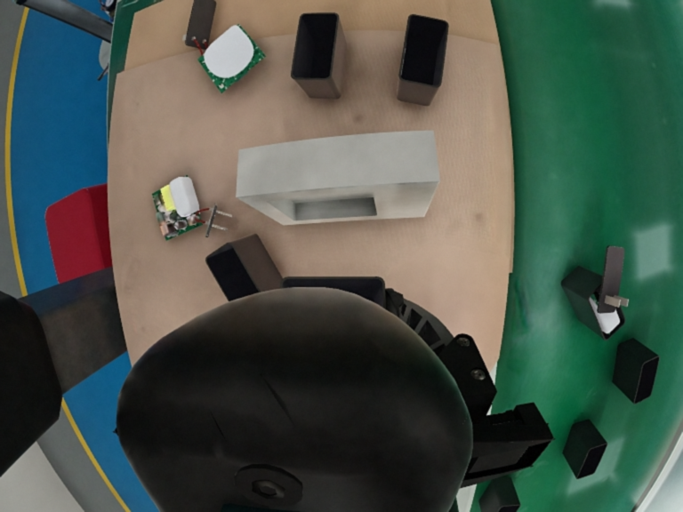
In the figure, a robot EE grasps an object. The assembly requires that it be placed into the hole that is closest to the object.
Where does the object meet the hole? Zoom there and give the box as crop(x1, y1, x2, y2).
crop(200, 130, 420, 350)
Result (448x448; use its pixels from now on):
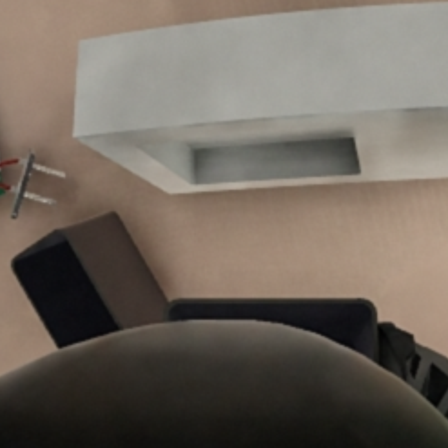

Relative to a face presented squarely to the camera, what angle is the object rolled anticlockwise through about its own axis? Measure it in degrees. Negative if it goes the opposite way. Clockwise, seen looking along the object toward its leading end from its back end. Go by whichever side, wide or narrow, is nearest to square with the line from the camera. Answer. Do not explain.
+2

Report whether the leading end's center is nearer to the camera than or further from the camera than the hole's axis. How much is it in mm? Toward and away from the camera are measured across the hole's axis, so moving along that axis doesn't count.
Hard to tell from this view: probably between 9 mm nearer and 1 mm further. I'd look again from closer, or from another side.

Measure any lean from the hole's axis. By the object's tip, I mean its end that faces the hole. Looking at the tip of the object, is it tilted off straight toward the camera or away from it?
Away

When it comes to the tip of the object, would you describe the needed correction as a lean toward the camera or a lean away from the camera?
Toward

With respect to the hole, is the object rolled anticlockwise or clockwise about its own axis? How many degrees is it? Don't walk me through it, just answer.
clockwise, 9°

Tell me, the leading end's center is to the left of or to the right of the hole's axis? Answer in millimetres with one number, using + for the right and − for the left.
+3

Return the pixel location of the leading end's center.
(272, 319)

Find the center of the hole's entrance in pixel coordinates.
(259, 160)

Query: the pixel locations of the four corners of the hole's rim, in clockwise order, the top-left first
(134, 145), (352, 127), (361, 174), (191, 185)

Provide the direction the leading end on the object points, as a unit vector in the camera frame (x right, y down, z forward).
[0.00, -0.95, 0.32]

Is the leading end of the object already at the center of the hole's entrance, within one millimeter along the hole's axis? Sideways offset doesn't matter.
no

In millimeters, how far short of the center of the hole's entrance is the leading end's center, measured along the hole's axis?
49 mm

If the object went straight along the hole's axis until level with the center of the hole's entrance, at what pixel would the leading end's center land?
(268, 156)

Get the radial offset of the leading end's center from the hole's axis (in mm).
5 mm
